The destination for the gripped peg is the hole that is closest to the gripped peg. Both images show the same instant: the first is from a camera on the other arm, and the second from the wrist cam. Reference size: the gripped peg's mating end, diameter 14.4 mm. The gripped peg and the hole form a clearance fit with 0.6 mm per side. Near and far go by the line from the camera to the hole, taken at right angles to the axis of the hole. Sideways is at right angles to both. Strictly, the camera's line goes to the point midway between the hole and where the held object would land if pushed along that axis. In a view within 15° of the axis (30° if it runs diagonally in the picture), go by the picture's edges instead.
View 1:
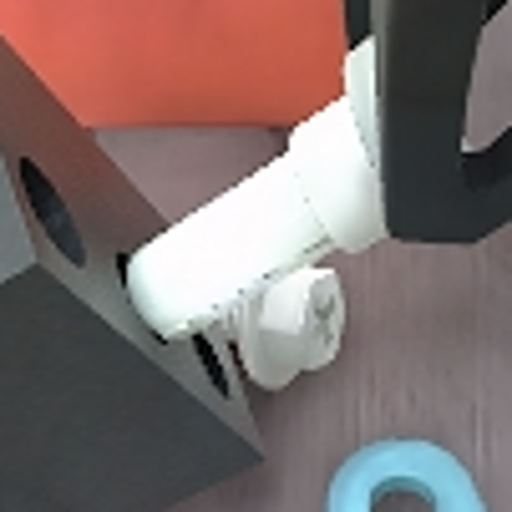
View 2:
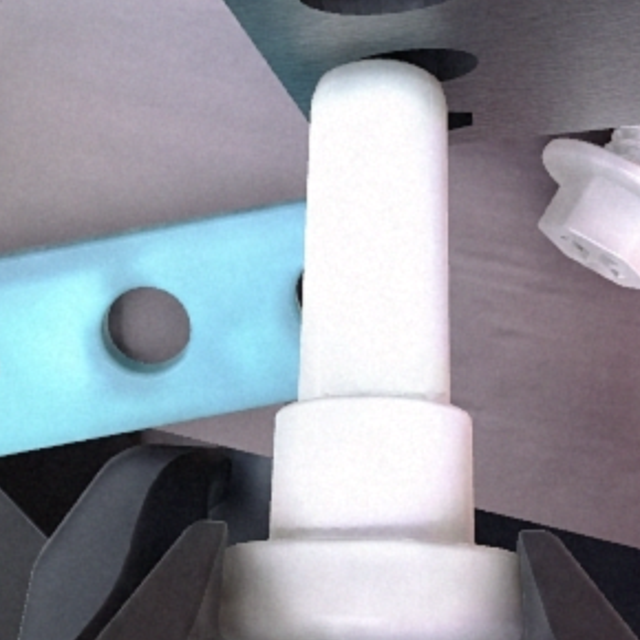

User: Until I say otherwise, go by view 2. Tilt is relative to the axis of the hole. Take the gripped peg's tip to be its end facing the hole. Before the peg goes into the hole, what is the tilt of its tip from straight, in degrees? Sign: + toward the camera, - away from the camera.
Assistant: -13°
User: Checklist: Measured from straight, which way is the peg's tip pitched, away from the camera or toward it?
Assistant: The tip is pitched 13° away from the camera.
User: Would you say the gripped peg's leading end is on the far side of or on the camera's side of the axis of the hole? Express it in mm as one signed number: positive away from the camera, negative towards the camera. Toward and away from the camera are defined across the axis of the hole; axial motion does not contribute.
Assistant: -2.6
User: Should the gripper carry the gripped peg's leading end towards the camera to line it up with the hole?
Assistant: no
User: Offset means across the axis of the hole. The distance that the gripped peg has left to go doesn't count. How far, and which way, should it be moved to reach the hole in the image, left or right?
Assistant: 3.2 mm right
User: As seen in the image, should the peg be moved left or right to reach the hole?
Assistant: Right
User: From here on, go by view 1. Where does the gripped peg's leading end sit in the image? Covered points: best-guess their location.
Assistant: (149, 302)
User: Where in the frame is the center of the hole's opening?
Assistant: (142, 298)
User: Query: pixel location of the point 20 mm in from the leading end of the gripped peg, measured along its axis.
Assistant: (244, 243)
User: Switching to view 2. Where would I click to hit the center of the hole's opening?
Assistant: (407, 69)
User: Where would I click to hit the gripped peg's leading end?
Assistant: (379, 82)
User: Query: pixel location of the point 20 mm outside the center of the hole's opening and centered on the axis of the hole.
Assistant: (425, 250)
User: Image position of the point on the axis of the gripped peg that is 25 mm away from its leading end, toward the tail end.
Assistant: (375, 307)
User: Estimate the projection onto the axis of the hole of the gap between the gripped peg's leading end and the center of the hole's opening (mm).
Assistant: 1.8
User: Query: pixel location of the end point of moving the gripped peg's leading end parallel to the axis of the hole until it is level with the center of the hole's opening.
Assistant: (377, 66)
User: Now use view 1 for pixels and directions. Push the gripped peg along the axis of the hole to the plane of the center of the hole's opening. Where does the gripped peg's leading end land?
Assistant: (140, 307)
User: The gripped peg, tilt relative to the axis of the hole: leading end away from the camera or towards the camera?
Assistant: away
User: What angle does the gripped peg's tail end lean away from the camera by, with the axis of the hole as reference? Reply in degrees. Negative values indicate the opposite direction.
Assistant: -13
